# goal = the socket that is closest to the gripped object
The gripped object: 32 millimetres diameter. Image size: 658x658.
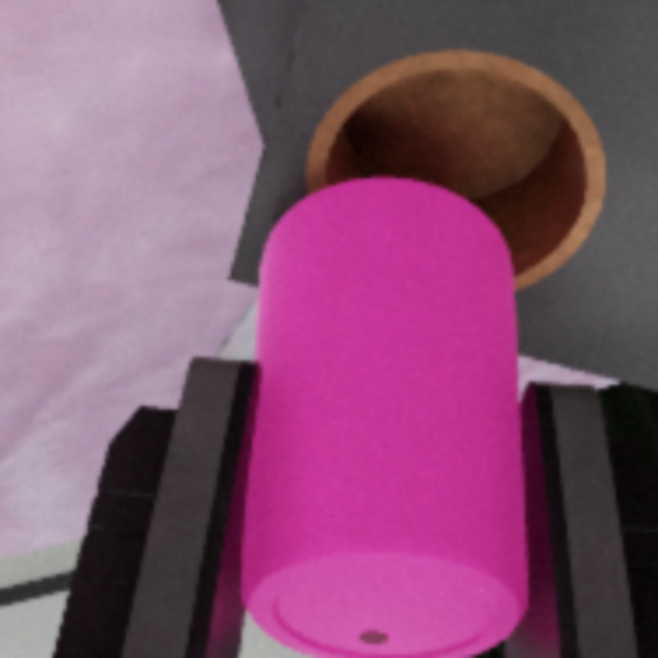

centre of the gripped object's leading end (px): (387, 276)
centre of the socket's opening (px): (456, 186)
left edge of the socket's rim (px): (324, 186)
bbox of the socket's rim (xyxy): [324, 69, 587, 287]
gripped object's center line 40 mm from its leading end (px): (375, 555)
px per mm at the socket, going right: 7.9
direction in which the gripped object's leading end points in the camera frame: [0.01, -0.71, 0.70]
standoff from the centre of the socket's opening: 6.0 mm
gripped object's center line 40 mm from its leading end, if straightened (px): (374, 537)
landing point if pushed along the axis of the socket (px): (388, 249)
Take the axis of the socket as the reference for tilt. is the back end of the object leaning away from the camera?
yes
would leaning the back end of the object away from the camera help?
no
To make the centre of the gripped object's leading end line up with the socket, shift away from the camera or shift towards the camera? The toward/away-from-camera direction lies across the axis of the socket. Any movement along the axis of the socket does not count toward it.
towards
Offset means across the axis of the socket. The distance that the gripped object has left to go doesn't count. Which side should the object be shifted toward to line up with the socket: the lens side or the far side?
the lens side
